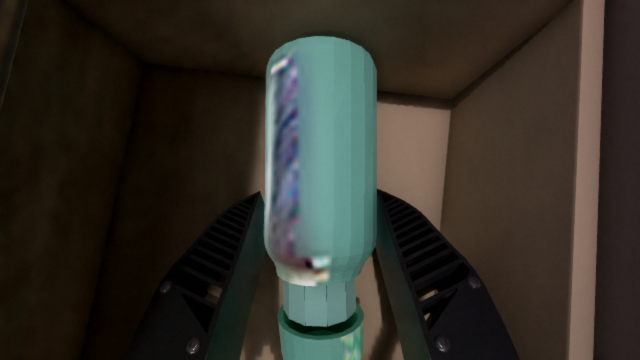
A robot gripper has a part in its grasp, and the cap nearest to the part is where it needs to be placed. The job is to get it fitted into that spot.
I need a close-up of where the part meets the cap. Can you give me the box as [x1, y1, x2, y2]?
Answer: [200, 50, 510, 360]
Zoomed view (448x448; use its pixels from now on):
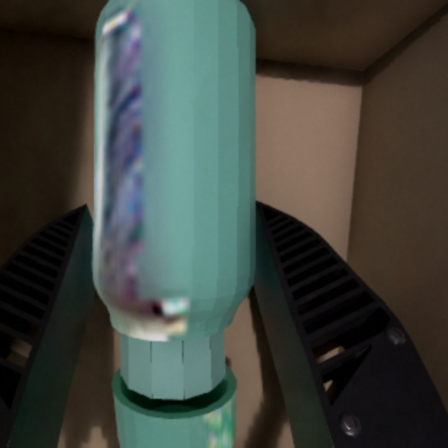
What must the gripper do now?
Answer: It's lined up and straight, so slide it straight in.
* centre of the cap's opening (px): (174, 377)
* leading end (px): (173, 367)
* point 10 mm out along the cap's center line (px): (173, 346)
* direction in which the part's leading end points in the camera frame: [0.02, 1.00, -0.05]
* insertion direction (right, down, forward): [0.01, 1.00, -0.06]
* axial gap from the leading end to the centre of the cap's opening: 3 mm
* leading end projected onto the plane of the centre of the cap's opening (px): (173, 377)
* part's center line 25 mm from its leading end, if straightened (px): (172, 290)
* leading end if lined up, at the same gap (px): (173, 368)
